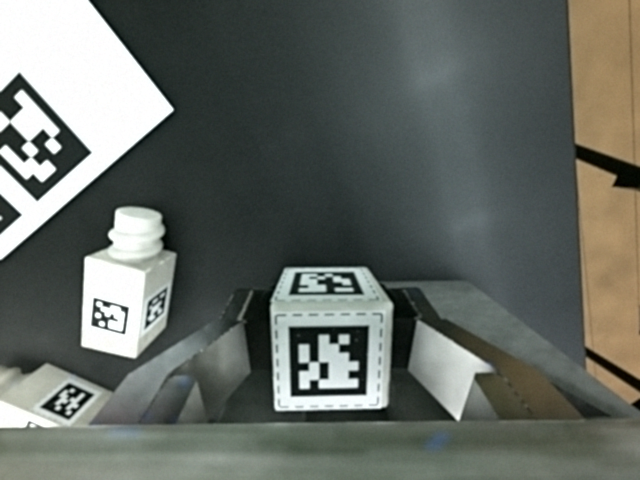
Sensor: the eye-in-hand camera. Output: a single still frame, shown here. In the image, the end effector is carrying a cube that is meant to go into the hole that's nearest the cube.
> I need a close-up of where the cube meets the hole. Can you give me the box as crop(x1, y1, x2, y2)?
crop(180, 130, 530, 480)
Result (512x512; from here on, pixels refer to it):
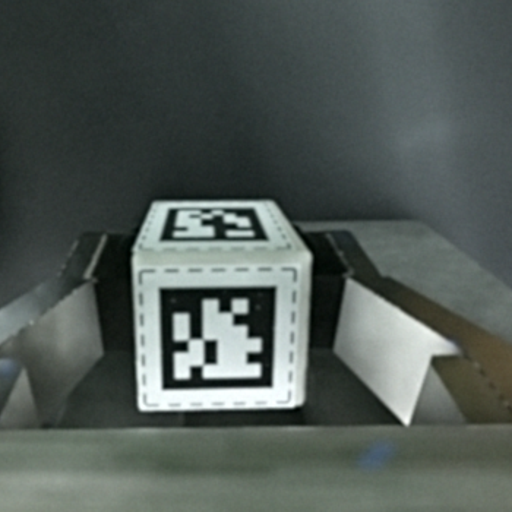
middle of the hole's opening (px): (249, 392)
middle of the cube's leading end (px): (216, 352)
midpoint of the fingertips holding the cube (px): (215, 255)
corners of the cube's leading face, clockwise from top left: (155, 312), (271, 310), (305, 410), (136, 414)
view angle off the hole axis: 42 degrees
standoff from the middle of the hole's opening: 10.8 mm
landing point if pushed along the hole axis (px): (217, 391)
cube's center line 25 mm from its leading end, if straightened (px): (216, 249)
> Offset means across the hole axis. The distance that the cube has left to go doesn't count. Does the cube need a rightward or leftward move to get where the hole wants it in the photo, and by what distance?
Rightward, 7.2 mm
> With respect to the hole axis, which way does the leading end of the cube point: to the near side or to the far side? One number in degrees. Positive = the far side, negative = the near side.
-6
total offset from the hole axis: 7.2 mm
